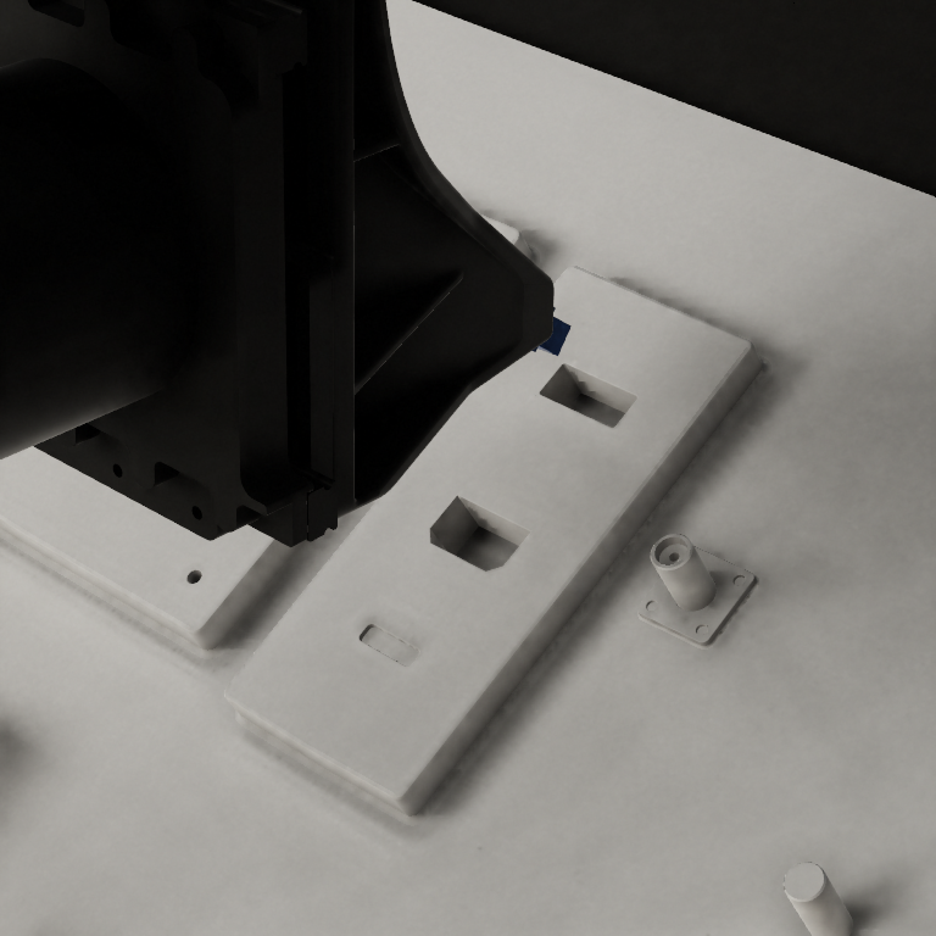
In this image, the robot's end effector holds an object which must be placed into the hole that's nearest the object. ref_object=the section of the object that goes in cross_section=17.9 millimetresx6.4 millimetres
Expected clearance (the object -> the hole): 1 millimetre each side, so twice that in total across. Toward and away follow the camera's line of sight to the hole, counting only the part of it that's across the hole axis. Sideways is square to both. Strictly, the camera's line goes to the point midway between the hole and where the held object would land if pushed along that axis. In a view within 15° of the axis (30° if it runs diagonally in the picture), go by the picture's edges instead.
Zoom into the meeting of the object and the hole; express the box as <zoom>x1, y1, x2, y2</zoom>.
<zoom>460, 260, 730, 530</zoom>
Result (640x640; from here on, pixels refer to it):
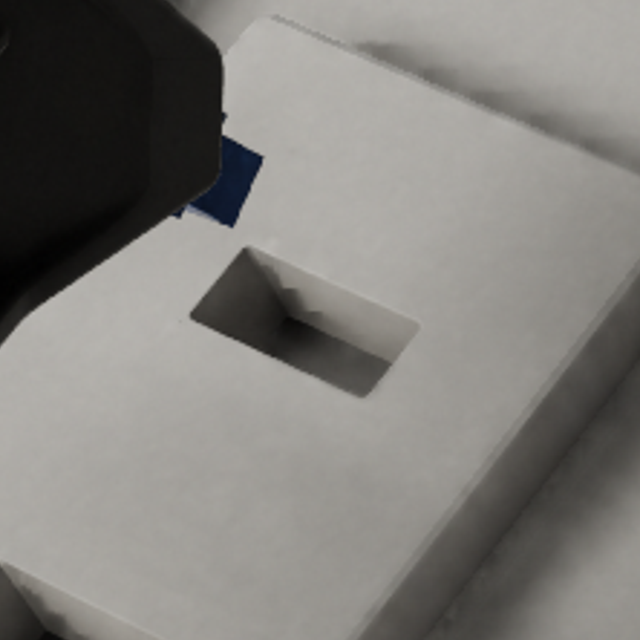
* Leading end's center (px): (167, 163)
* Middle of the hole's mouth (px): (303, 320)
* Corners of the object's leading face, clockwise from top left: (102, 98), (264, 156), (234, 229), (72, 169)
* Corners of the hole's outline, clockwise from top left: (244, 243), (423, 323), (364, 399), (186, 316)
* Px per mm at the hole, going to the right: 11.8
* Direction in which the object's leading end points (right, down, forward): [0.56, 0.24, 0.79]
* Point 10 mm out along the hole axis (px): (264, 251)
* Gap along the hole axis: 30.2 mm
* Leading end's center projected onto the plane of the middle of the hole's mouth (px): (290, 373)
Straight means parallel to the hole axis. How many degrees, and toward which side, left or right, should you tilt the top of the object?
19 degrees, right
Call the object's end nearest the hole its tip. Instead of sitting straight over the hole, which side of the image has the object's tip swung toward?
Right
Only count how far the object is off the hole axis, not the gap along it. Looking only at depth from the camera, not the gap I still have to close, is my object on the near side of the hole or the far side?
It's on the near side.
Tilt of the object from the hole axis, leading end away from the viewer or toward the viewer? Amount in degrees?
Away, 10°
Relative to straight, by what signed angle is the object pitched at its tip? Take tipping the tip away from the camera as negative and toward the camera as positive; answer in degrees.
-10°
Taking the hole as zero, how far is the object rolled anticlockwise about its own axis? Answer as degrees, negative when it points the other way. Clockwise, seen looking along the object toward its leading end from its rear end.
3
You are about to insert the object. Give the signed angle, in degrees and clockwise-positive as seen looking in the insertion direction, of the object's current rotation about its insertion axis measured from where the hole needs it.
-3°
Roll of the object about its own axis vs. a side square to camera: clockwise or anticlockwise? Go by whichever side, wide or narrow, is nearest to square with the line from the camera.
Anticlockwise
